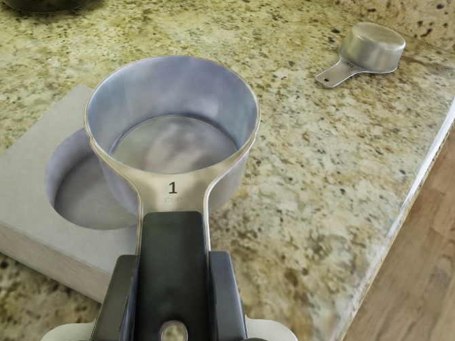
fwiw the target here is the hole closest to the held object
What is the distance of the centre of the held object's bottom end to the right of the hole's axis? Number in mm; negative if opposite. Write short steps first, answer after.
Lower end at (174, 161), hole at (114, 166)
Gap along the axis ≈ 18.3 mm
Pushed straight in, it lands at (173, 179)
Its miss has a component of 58.4 px right
Scale that way ≈ 1.61 px/mm
Offset = 58.4 / 1.61 = 36.3 mm
=> +36.3
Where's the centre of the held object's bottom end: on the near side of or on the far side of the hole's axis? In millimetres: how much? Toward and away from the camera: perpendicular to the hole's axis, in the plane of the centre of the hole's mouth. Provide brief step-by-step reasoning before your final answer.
Lower end at (174, 161), hole at (114, 166)
Gap along the axis ≈ 18.3 mm
Pushed straight in, it lands at (173, 179)
Its miss has a component of 17.3 px to the near side
Scale that way ≈ 1.32 px/mm
Offset = 17.3 / 1.32 = 13.1 mm
=> 13.1 mm to the near side
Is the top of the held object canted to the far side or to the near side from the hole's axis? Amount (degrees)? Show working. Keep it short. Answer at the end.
Lower end at (174, 161)
50 mm back along its center line: (173, 97)
If it were straight, that would be at (178, 98)
The difference has a component of 1.0 px to the far side
At about 1.37 px/mm, that's 1.0 / 1.37 = 0.7 mm
Its top leans asin(0.7 / 50) = 1° that way, so its lower end points to the near side
=> 1 degree to the far side
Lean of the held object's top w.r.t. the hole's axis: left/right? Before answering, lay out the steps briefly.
Lower end at (174, 161)
50 mm back along its center line: (173, 97)
If it were straight, that would be at (178, 98)
The difference has a component of 5.5 px left
At about 2.02 px/mm, that's 5.5 / 2.02 = 2.7 mm
Its top leans asin(2.7 / 50) = 3° that way, so its lower end points right
=> left
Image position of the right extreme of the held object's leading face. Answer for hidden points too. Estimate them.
(240, 154)
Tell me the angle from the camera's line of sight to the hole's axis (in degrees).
37
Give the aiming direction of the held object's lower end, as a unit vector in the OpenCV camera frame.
[-0.02, 0.76, 0.65]
